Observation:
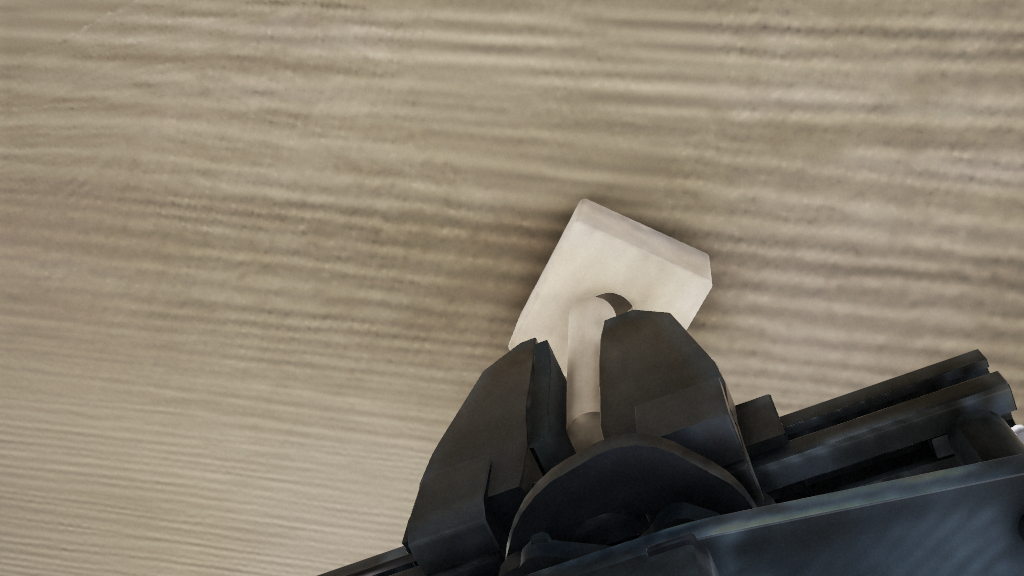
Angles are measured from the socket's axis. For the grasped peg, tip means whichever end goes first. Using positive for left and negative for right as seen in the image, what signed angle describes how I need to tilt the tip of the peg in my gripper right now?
-5°

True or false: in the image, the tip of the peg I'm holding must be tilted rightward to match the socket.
True

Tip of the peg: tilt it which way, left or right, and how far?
5° to the right

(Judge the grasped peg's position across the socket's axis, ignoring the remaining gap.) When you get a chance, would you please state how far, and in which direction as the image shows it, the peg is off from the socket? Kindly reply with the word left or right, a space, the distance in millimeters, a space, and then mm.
left 3.2 mm

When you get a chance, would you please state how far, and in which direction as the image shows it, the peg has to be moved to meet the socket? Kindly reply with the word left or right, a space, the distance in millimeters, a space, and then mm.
right 3.2 mm

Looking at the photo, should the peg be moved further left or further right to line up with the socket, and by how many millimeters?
Further right, 3.2 mm
